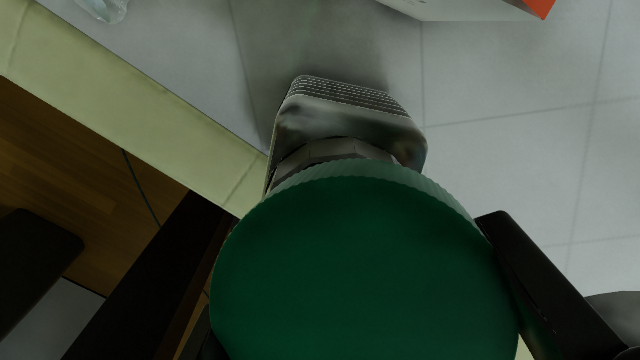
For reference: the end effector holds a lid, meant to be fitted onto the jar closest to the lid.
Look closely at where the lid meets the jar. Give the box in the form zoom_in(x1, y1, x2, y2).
zoom_in(230, 10, 580, 360)
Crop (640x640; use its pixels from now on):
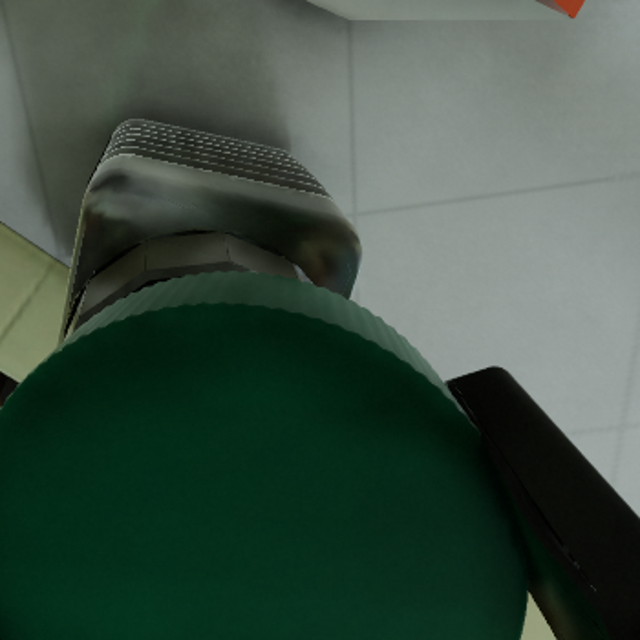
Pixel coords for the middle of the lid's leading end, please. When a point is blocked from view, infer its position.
(233, 495)
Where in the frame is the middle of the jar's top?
(202, 402)
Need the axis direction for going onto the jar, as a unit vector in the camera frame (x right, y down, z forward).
[0.00, -0.41, 0.91]
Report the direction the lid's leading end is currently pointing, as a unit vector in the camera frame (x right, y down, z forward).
[0.15, -0.20, 0.97]
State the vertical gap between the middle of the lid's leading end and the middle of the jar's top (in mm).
35.0
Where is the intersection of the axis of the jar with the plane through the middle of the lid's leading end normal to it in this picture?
(215, 528)
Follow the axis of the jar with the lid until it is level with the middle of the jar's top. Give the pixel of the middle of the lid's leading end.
(215, 375)
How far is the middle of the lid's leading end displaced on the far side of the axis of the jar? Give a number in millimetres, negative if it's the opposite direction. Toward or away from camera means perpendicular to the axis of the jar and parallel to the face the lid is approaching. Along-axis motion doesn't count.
-5.8
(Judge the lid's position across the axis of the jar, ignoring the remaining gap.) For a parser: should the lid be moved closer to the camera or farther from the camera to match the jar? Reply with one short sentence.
It should be moved farther from the camera.
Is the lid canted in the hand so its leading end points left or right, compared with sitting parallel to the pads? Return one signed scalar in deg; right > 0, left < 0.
-0.1
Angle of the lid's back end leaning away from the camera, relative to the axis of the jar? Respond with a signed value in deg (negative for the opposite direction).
-13.8
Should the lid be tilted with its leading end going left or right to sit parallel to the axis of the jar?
left
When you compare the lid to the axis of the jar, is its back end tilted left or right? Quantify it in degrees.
7.0° left
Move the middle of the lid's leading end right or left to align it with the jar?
left
